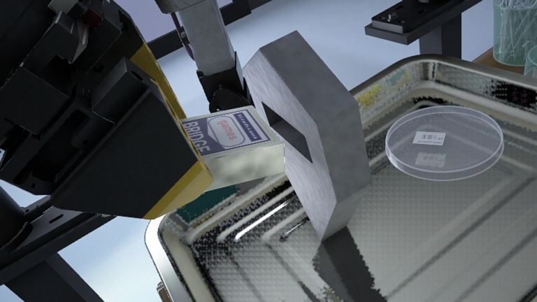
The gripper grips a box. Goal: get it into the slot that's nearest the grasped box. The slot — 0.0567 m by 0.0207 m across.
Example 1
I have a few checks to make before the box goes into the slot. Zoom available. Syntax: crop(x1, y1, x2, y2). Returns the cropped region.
crop(130, 50, 330, 250)
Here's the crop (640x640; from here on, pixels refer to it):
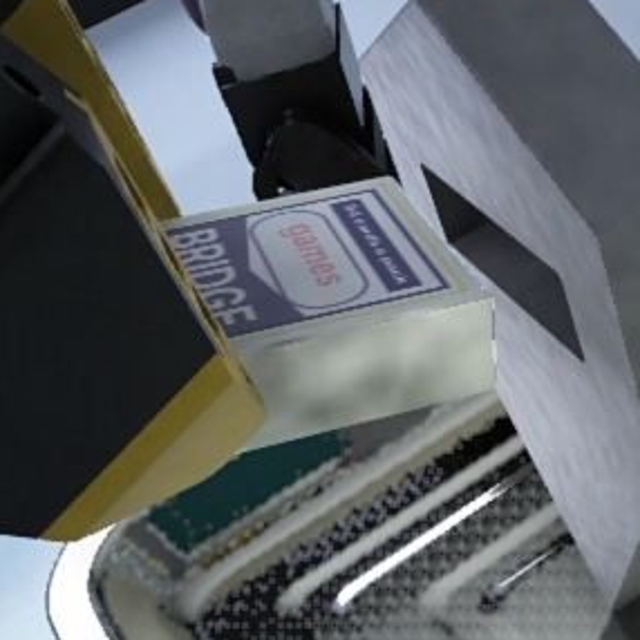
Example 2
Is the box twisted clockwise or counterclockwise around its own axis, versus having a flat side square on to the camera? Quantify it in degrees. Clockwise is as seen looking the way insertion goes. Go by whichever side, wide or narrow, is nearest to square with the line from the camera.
clockwise, 30°
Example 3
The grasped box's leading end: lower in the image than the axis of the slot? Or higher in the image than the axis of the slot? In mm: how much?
higher, 2.1 mm
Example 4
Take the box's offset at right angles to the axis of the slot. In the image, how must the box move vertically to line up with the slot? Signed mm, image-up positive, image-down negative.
-2.1 mm
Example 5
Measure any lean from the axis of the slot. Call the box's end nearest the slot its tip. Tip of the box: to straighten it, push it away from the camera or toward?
Toward
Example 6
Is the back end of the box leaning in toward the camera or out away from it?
toward
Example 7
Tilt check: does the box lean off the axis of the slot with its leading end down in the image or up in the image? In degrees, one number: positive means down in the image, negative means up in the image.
15
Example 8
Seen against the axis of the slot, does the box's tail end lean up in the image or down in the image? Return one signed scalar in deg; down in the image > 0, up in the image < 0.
-15
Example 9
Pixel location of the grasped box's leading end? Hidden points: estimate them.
(442, 273)
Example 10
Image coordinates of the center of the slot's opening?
(497, 256)
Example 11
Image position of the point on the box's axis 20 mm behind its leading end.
(339, 296)
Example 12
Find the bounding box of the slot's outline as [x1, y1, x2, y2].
[418, 160, 586, 365]
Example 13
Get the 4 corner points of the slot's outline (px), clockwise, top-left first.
(418, 160), (560, 274), (586, 365), (447, 242)
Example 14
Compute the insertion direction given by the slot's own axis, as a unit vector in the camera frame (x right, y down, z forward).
[0.86, -0.47, 0.21]
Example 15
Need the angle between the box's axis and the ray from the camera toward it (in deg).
74°
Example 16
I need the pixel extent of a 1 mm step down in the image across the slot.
5.2
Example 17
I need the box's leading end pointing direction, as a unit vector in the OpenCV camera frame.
[0.94, -0.22, 0.26]
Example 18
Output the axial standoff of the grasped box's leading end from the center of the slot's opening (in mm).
11.4 mm
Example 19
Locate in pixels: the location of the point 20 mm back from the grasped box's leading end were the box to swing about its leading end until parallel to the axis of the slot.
(349, 323)
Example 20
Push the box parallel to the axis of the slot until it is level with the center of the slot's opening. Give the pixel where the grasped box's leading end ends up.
(493, 245)
